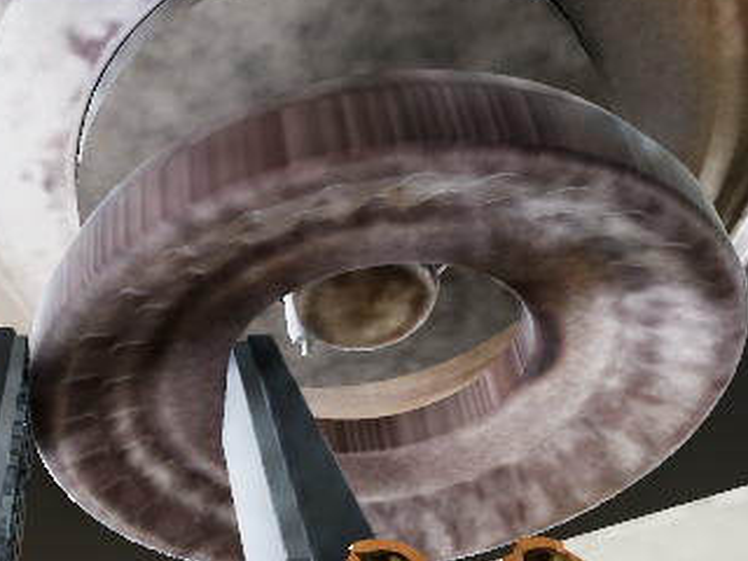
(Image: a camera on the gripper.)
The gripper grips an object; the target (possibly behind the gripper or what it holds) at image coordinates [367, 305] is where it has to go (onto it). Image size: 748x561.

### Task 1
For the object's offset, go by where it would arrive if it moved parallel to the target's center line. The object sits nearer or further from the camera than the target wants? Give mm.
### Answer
Nearer, 2 mm.
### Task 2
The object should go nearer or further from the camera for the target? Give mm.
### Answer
Further, 2 mm.
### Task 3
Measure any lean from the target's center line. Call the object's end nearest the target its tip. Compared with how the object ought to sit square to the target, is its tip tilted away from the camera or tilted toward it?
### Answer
Toward it
